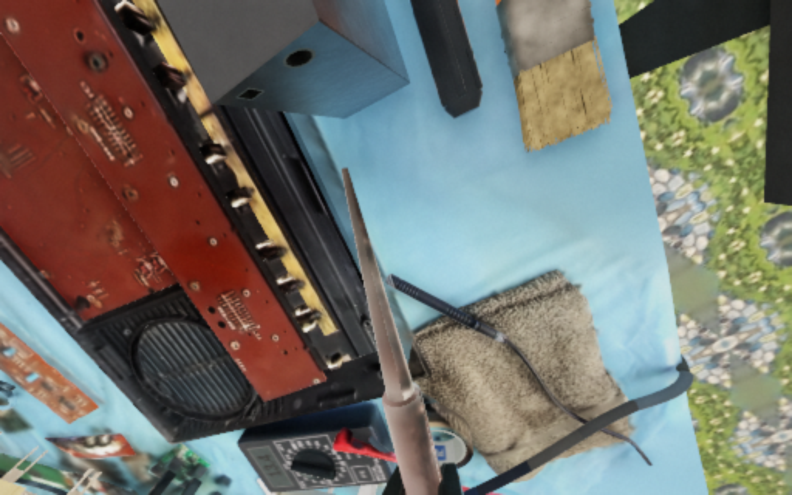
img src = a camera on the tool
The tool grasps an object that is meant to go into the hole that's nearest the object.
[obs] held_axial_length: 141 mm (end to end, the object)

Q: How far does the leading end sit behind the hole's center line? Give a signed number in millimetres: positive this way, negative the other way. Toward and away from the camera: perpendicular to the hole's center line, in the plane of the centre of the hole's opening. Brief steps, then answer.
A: Leading end at (344, 168), hole at (299, 58)
Gap along the axis ≈ 28.2 mm
Pushed straight in, it lands at (299, 62)
Its miss has a component of 3.7 px away from the viewer
Scale that way ≈ 2.02 px/mm
Offset = 3.7 / 2.02 = 1.8 mm
=> 1.8

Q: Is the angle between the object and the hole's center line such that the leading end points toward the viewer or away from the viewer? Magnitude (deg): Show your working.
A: If it were straight, the object would be seen about 86° from end-on
It's seen about 76° from end-on
Its tail end leans 86 - 76 = 10° toward the viewer, so its leading end points away from the viewer
=> Away, 10°

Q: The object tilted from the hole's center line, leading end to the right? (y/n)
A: Yes

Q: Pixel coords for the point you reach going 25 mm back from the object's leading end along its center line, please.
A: (365, 251)

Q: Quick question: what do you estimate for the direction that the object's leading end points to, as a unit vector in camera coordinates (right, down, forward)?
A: [-0.23, -0.97, -0.08]

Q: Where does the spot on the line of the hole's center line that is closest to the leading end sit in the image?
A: (345, 167)

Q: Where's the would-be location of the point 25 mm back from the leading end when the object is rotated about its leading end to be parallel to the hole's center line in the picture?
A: (376, 245)
